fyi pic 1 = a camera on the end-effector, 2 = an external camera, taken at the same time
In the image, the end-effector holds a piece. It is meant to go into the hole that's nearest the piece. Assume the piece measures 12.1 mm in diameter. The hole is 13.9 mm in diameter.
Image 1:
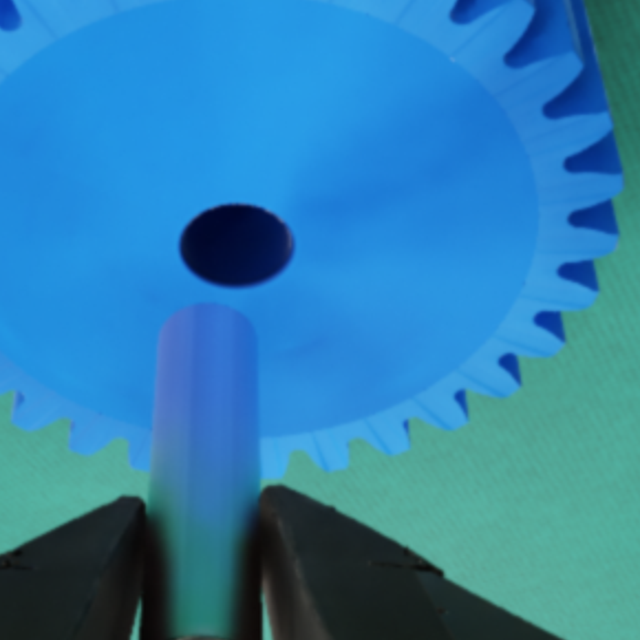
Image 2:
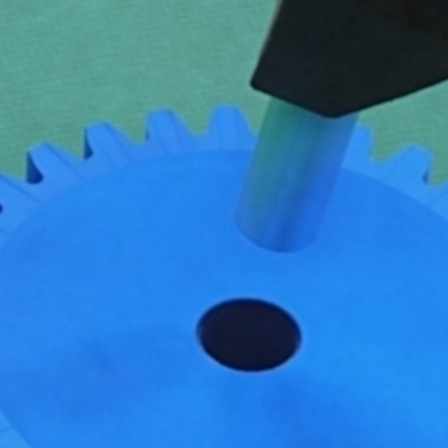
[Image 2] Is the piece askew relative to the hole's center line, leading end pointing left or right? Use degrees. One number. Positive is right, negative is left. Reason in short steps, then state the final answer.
Leading end at [275, 222]
10 mm back along its center line: [292, 171]
If it were straight, that would be at [281, 168]
The difference has a component of 11.6 px right
At about 7.36 px/mm, that's 11.6 / 7.36 = 1.6 mm
Its tail end leans asin(1.6 / 10) = 9° that way, so its leading end points left
Answer: -9
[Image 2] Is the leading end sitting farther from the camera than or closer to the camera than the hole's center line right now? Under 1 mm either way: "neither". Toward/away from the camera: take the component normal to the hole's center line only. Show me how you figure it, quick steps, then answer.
Image 2: leading end at [275, 222], hole at [249, 334]
Image 1: leading end at [208, 341], hole at [236, 247]
Let g be the gap along the axis, d the offset away from image 2's camera, and s the offset to the right in image 2
s ≈ 2.1 mm
In image 2 it looks 15.6 mm out along the axis: 0.72 g + 0.7 d = 15.6
In image 1 it looks -3.4 mm across the axis (right is positive): -1.0 d - 0.08 s = -3.4
Solving: g = 18.5 mm, d = 3.2 mm
Answer: farther
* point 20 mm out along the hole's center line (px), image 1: [236, 360]
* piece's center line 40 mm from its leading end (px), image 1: [202, 580]
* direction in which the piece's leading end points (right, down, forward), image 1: [0.04, -0.64, 0.77]
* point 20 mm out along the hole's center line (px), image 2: [259, 229]
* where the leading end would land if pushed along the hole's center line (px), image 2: [265, 319]
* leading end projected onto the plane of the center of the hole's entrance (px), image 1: [210, 236]
